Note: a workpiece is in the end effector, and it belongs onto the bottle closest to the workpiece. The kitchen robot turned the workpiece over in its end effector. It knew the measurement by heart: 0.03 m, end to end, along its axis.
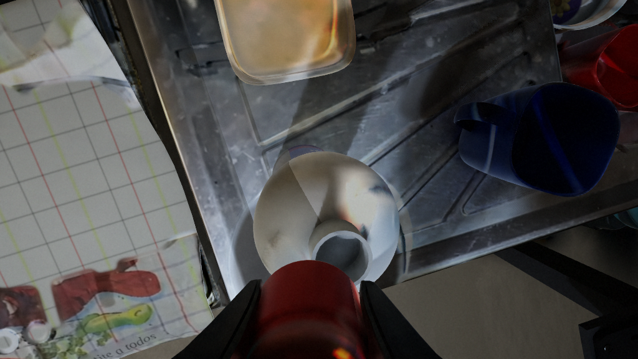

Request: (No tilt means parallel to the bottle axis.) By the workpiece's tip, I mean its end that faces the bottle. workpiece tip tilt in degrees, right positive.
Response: 6
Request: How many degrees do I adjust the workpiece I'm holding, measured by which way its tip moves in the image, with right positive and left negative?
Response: -6°
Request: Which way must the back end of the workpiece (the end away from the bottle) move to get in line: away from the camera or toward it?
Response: Toward it
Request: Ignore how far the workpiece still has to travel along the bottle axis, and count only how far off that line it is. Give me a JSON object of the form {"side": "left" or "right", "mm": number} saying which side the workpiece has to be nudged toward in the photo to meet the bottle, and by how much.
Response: {"side": "right", "mm": 13.6}
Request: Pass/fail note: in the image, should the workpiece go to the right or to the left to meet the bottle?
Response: To the right
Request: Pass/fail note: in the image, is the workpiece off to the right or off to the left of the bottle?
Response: Off to the left
